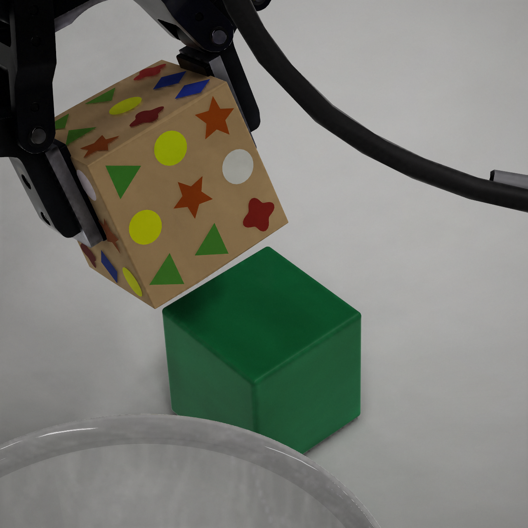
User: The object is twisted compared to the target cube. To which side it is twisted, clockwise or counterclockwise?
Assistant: Clockwise
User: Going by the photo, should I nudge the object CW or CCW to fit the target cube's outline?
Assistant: Nudge it 9° CCW.
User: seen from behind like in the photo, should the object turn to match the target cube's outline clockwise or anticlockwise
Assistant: anticlockwise
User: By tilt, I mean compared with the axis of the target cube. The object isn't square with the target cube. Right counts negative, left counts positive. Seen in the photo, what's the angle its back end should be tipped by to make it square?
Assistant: -18°
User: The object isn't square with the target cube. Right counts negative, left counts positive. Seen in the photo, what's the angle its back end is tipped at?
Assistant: 18°
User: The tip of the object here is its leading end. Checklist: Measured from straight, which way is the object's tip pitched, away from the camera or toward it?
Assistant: The tip is pitched 16° toward the camera.
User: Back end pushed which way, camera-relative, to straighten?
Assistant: Toward the camera.
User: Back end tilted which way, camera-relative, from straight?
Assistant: Away from the camera.
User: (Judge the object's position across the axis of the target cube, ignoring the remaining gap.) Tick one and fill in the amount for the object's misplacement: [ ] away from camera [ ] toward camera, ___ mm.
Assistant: Away from camera, 11 mm
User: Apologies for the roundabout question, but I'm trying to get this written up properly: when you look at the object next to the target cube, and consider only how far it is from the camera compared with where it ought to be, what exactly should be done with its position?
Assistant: Move it closer to the camera
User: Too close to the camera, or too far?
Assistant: Too far.
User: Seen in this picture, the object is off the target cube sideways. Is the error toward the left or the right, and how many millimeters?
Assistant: Toward the left, 23 mm
